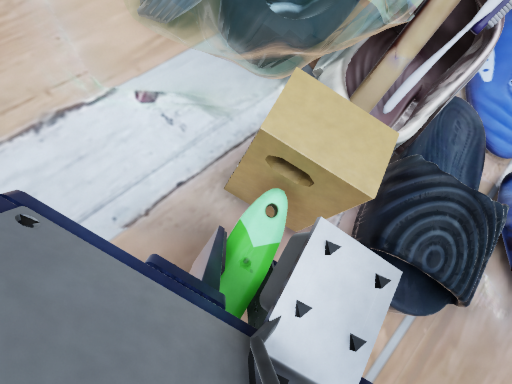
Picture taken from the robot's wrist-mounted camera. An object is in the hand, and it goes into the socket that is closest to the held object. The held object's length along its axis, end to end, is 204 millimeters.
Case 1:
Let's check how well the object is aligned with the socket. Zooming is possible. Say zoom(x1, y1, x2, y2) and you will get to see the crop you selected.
zoom(180, 130, 360, 310)
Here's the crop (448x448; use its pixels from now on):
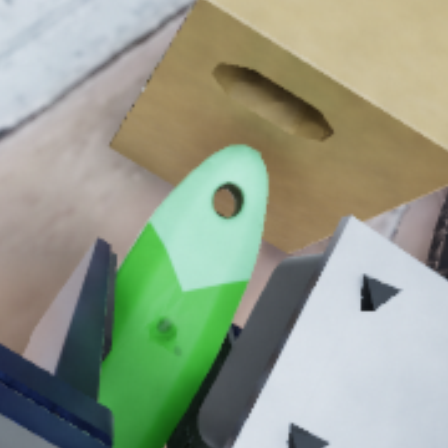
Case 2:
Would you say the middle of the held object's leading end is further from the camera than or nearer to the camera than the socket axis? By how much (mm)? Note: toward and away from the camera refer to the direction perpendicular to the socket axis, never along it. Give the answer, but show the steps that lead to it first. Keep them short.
Leading end at (250, 150), socket at (272, 103)
Gap along the axis ≈ 4.8 mm
Pushed straight in, it lands at (258, 133)
Its miss has a component of 33.6 px further from the camera
Scale that way ≈ 1.95 px/mm
Offset = 33.6 / 1.95 = 17.2 mm
Final answer: further, 17.2 mm
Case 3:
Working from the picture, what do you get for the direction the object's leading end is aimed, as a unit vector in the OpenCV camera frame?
[0.45, -0.82, 0.37]
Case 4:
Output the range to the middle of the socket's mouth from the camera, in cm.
17.9 cm
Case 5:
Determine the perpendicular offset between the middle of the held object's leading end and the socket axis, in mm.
17.2 mm
